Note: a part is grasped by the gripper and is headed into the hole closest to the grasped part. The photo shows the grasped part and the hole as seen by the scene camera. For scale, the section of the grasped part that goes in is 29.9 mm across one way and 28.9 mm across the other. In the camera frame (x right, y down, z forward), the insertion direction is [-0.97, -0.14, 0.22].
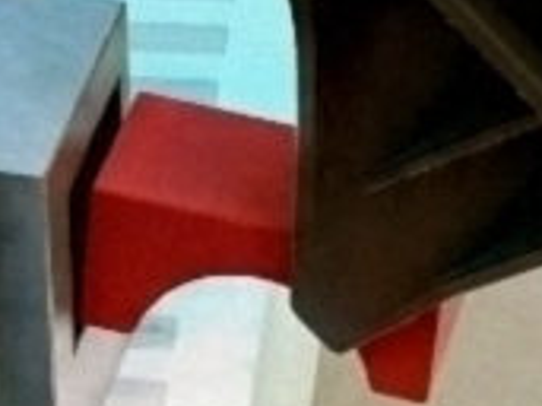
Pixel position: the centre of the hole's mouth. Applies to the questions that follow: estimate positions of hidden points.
(96, 214)
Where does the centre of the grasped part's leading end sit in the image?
(108, 206)
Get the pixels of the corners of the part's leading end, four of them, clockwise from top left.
(137, 87), (125, 223), (78, 325), (90, 187)
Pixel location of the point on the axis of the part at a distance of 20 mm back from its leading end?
(223, 231)
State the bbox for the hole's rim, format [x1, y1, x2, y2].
[68, 85, 123, 344]
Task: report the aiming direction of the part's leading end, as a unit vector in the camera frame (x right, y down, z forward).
[-0.96, -0.22, 0.16]
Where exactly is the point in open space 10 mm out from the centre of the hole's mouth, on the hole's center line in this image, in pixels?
(154, 222)
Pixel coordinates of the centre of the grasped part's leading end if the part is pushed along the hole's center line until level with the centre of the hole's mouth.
(96, 204)
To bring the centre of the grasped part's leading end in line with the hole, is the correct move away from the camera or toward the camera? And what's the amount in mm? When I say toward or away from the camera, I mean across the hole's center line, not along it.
Hard to tell from this view: probably between 4 mm toward and 6 mm away. I'd look again from closer, or from another side.
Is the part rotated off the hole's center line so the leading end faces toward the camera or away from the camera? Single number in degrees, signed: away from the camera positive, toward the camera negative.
-3
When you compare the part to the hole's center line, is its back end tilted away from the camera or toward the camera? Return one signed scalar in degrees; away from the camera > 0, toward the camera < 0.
3
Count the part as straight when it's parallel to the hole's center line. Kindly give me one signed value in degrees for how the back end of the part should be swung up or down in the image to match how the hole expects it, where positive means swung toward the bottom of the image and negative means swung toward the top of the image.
-5°
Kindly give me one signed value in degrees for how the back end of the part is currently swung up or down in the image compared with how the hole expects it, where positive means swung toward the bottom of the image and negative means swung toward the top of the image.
+5°
